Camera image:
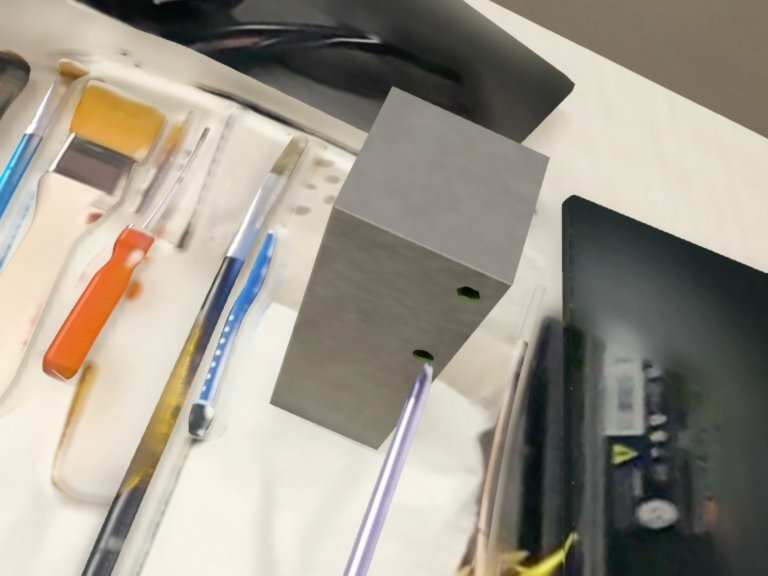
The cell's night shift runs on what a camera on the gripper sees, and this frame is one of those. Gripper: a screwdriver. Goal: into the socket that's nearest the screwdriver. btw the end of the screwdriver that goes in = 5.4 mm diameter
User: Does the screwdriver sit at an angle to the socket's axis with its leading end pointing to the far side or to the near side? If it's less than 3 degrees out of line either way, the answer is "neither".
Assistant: neither
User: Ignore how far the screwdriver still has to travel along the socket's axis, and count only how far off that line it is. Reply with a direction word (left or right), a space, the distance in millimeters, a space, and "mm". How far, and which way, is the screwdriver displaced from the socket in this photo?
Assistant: right 2.5 mm
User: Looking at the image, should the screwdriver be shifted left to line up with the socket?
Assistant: Yes
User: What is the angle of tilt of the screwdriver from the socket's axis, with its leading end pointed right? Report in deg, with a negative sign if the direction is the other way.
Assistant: 1
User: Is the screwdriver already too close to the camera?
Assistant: Yes
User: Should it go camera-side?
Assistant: No.
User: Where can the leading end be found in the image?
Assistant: (429, 365)
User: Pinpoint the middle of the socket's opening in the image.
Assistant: (423, 356)
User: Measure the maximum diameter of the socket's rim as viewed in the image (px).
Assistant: 23
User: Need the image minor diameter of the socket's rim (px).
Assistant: 11
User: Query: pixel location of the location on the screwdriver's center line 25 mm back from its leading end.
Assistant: (401, 442)
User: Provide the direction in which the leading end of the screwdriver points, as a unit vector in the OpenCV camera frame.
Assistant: [0.33, -0.78, 0.53]
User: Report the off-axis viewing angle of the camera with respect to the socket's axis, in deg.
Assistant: 62
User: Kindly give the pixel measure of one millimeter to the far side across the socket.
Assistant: 1.6
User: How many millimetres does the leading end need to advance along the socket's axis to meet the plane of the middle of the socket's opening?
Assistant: 4.1 mm
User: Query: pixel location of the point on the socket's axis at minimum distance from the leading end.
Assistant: (419, 367)
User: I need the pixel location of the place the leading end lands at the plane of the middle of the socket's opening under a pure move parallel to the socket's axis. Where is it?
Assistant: (433, 353)
